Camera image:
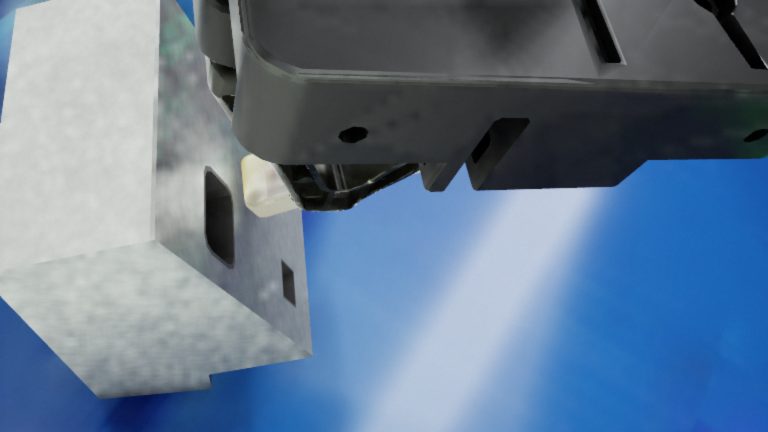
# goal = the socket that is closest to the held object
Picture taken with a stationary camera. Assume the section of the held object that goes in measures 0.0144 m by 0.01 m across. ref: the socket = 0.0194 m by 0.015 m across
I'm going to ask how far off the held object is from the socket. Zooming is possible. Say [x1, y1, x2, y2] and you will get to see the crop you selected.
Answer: [160, 100, 370, 310]
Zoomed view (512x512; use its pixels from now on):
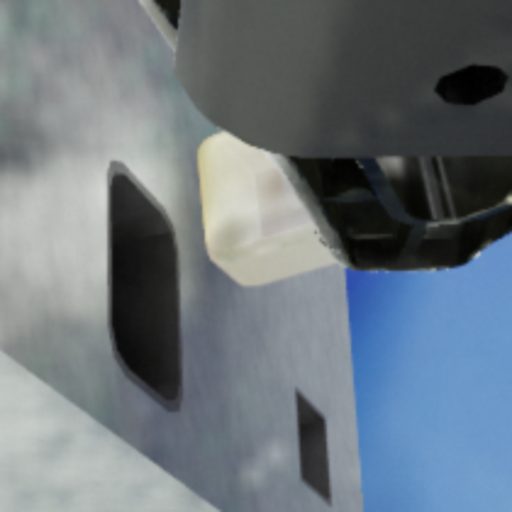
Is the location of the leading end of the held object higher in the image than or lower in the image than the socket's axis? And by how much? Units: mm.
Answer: 5 mm higher
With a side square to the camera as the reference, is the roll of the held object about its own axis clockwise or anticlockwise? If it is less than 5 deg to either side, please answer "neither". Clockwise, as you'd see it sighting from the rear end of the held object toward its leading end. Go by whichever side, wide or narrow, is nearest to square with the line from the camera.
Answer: Clockwise
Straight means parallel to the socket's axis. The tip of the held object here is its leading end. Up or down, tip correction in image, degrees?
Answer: Up 5.0°
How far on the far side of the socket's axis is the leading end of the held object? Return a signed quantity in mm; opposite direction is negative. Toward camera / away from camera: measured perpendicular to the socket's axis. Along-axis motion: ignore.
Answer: +15
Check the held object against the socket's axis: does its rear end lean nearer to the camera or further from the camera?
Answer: Nearer
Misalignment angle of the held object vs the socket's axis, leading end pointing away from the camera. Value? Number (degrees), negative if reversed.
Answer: +2.5
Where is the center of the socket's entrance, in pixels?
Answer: (145, 287)
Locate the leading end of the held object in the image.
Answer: (215, 217)
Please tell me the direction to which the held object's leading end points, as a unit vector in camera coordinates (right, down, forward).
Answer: [-0.95, 0.27, 0.17]
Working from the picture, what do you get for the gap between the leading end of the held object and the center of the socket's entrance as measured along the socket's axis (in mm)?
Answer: 3
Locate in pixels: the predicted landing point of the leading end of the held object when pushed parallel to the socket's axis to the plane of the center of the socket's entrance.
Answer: (185, 223)
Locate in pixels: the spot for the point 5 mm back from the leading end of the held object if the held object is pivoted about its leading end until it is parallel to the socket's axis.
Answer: (262, 208)
